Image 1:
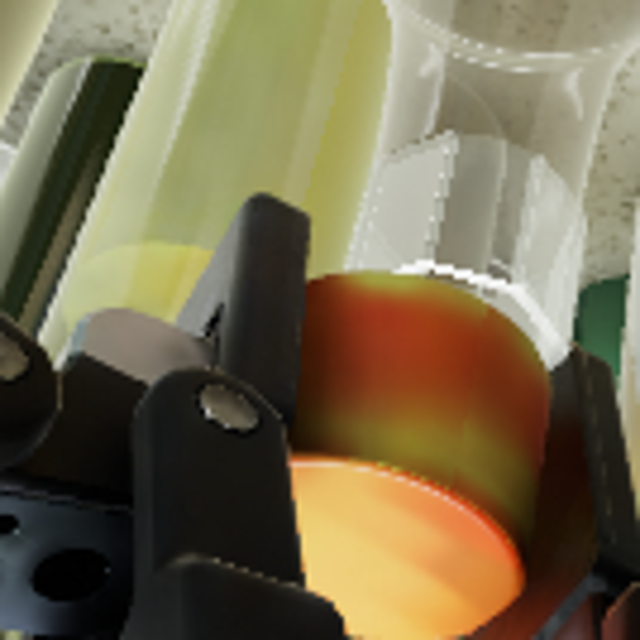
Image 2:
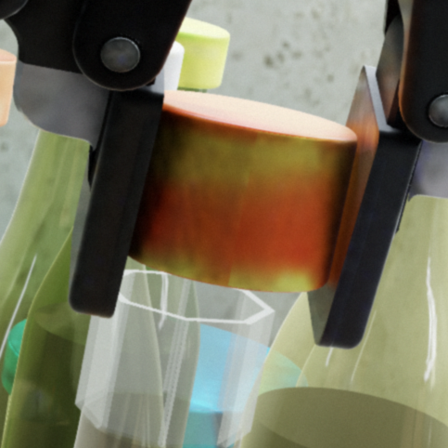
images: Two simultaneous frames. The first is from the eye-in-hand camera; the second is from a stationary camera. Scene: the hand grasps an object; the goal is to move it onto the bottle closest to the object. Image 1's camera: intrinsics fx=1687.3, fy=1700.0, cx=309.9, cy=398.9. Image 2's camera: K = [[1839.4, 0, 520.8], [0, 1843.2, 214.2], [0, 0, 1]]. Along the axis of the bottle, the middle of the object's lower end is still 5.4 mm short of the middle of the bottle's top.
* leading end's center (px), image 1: (401, 368)
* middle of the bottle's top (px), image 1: (444, 347)
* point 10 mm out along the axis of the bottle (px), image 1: (429, 422)
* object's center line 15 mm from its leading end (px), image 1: (372, 490)
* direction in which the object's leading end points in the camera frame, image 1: [0.22, -0.78, 0.58]
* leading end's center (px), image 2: (223, 265)
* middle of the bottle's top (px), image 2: (187, 295)
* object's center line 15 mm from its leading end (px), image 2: (242, 164)
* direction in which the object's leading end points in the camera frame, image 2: [-0.21, 0.97, 0.15]
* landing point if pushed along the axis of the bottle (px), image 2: (216, 300)
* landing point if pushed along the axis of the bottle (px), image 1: (410, 328)

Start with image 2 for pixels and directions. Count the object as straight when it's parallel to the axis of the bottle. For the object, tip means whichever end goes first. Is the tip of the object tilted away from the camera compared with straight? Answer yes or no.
no

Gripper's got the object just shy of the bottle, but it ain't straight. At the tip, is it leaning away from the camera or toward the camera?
Toward

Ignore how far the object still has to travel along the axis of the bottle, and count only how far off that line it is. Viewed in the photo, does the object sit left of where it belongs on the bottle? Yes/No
No

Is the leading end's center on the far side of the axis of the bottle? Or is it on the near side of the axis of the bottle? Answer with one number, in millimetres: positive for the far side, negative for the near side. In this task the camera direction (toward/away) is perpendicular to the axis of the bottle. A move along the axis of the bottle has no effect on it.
0.4
